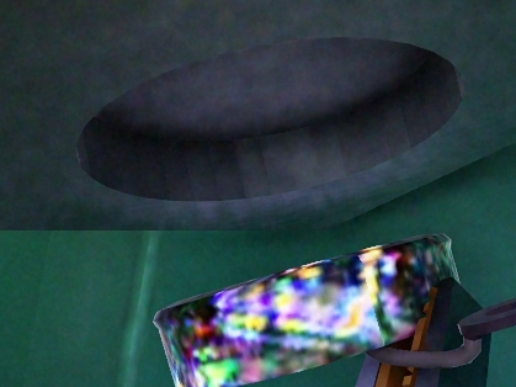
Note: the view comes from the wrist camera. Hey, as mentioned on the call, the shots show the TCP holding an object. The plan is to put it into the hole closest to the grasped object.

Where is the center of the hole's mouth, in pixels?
(280, 138)

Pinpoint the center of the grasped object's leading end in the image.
(302, 268)

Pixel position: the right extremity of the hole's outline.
(460, 102)

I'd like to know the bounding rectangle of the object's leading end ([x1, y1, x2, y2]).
[154, 229, 444, 307]

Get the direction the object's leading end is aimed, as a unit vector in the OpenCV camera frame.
[-0.26, -0.96, -0.06]

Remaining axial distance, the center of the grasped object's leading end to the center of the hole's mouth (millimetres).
21.2 mm

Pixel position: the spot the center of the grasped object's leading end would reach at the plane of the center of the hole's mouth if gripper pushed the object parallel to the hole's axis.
(284, 187)

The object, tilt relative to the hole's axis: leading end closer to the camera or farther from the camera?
Closer

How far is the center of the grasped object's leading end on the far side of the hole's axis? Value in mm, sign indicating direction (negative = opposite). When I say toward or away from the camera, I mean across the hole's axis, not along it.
+33.5

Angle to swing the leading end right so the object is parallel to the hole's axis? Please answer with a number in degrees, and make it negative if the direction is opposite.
+3

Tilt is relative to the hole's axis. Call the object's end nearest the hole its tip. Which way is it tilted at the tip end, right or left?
left

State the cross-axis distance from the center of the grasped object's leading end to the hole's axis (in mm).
33.5
